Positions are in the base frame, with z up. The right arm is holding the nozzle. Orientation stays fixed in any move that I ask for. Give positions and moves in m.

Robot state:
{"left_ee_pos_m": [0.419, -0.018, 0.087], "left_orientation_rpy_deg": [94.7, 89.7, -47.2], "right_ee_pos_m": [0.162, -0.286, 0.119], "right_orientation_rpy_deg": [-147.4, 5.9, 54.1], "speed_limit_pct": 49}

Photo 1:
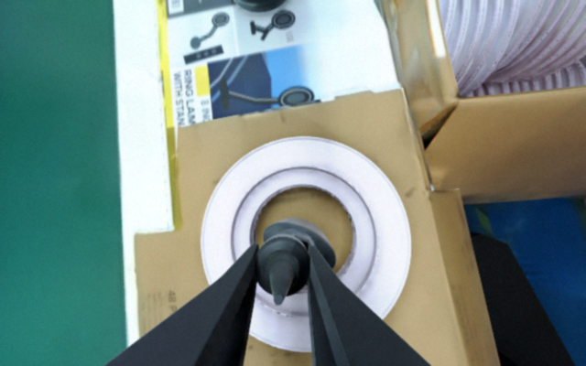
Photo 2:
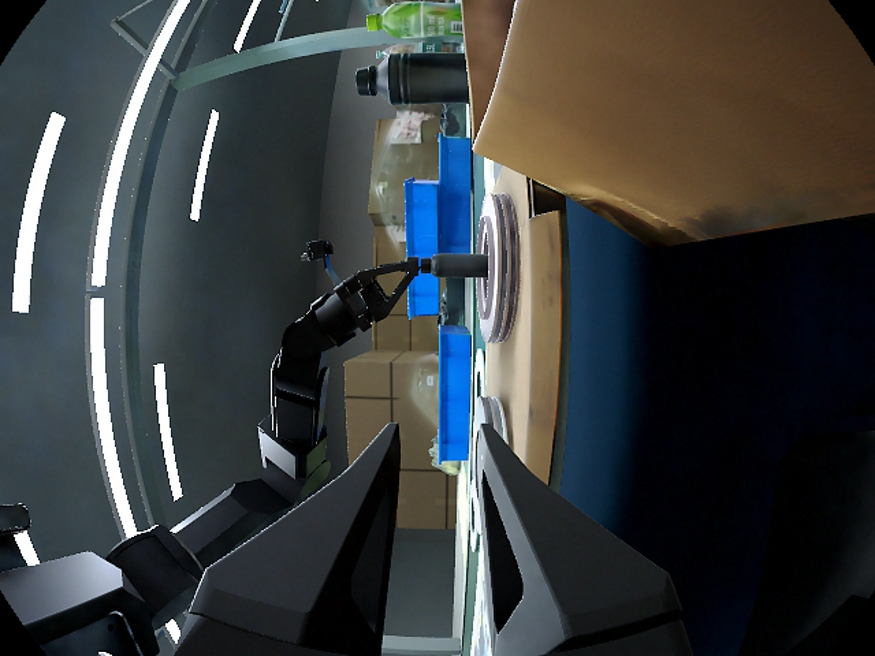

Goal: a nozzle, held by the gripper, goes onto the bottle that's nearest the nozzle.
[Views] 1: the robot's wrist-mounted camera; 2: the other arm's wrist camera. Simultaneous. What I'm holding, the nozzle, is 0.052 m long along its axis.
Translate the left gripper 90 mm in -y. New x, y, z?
[0.419, -0.108, 0.087]
